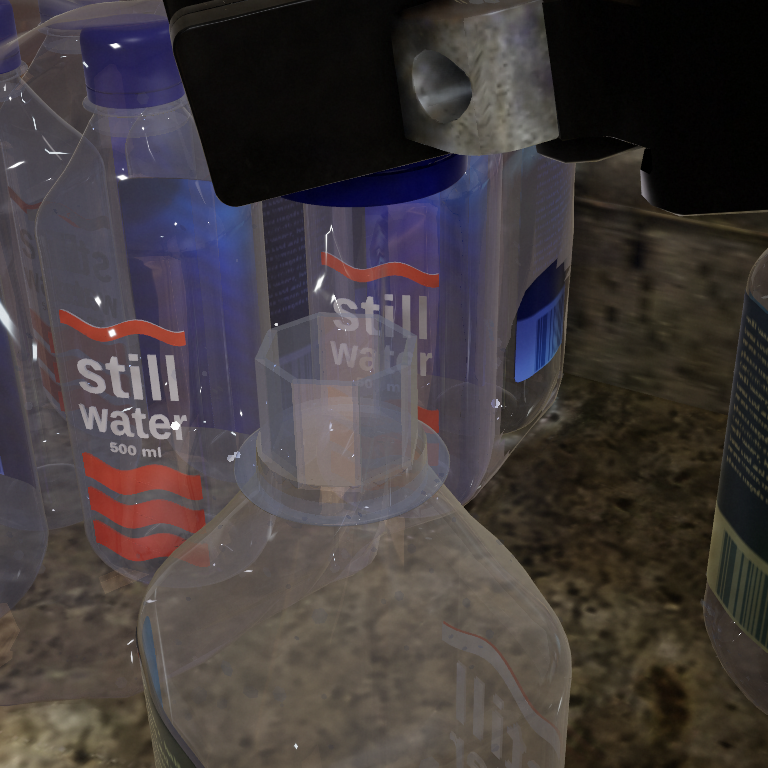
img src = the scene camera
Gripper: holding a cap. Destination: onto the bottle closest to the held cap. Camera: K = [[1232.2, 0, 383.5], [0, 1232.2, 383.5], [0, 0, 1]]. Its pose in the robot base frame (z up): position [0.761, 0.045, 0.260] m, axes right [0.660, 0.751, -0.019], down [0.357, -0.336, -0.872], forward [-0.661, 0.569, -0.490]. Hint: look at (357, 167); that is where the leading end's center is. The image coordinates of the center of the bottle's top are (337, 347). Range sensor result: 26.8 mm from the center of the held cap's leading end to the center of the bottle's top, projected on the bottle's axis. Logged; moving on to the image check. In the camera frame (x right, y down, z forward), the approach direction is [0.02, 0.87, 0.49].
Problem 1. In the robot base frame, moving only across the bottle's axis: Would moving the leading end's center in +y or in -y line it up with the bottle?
-y

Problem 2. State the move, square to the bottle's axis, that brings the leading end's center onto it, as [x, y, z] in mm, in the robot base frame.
[-2.2, -3.1, 0.0]

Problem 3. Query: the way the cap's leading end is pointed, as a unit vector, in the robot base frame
[-0.01, 0.01, -1.00]

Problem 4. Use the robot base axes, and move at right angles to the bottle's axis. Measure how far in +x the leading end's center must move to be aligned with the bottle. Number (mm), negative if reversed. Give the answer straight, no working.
-2

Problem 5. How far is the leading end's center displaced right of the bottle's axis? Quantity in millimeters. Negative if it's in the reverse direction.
4

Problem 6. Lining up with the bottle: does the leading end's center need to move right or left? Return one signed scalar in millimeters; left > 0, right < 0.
4

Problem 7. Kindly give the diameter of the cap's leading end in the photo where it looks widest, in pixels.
219

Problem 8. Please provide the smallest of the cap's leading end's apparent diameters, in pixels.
76

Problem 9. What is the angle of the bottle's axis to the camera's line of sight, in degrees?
62

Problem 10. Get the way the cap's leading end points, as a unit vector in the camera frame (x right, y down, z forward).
[0.02, 0.87, 0.50]

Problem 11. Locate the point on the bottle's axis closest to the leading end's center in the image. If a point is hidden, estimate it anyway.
(329, 168)

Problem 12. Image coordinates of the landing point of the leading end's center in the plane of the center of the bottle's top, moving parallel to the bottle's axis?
(363, 345)
